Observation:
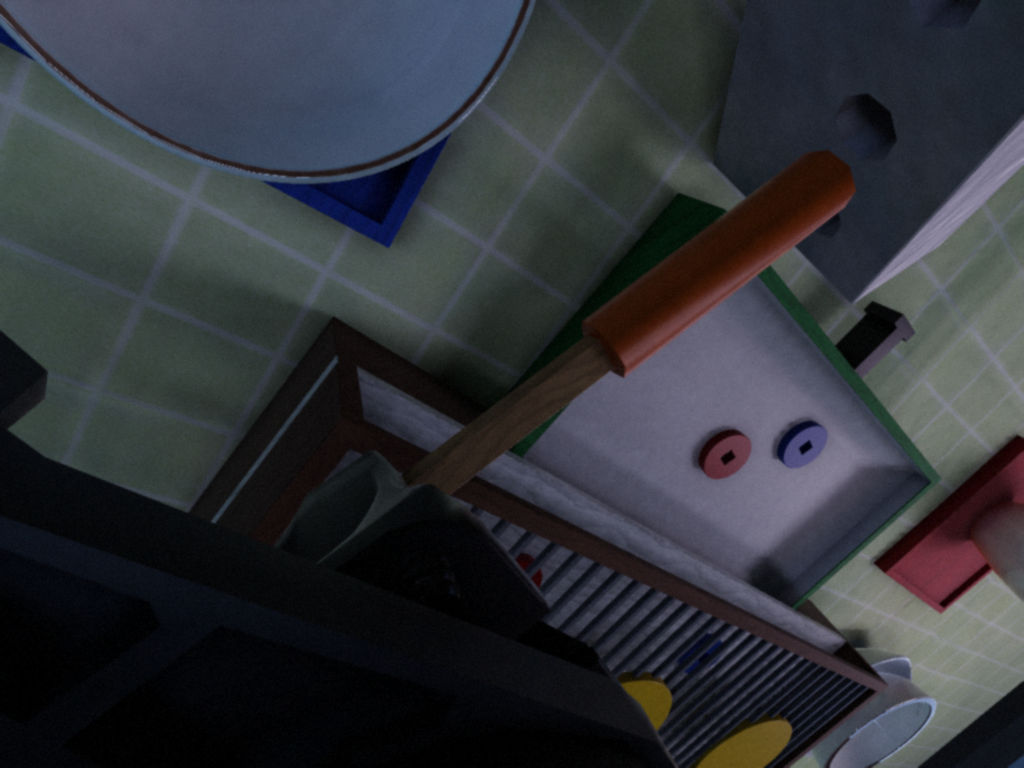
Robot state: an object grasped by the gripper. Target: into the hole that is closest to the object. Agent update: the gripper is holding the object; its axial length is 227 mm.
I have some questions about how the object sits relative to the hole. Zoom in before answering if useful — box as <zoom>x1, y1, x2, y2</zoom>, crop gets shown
<zoom>524, 0, 1024, 500</zoom>
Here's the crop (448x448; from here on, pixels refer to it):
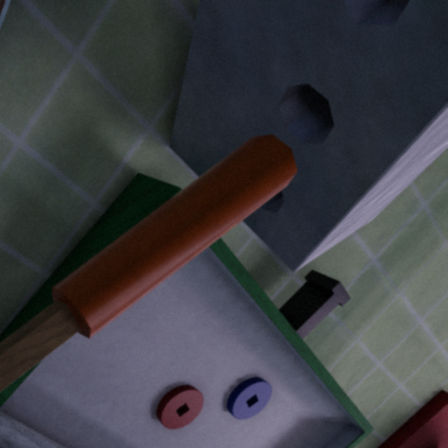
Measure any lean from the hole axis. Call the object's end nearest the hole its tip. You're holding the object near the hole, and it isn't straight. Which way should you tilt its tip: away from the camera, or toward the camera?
toward
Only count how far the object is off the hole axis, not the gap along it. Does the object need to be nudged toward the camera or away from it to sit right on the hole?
Away from it
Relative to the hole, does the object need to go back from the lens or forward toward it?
Back from the lens, 7 mm.
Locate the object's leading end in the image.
x=270, y=160
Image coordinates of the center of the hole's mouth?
x=305, y=114
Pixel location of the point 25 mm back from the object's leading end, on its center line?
x=205, y=210
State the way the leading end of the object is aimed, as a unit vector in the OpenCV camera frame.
[0.79, -0.60, 0.10]
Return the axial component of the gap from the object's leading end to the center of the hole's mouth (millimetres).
21 mm
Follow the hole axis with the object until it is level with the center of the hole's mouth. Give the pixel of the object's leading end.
x=331, y=119
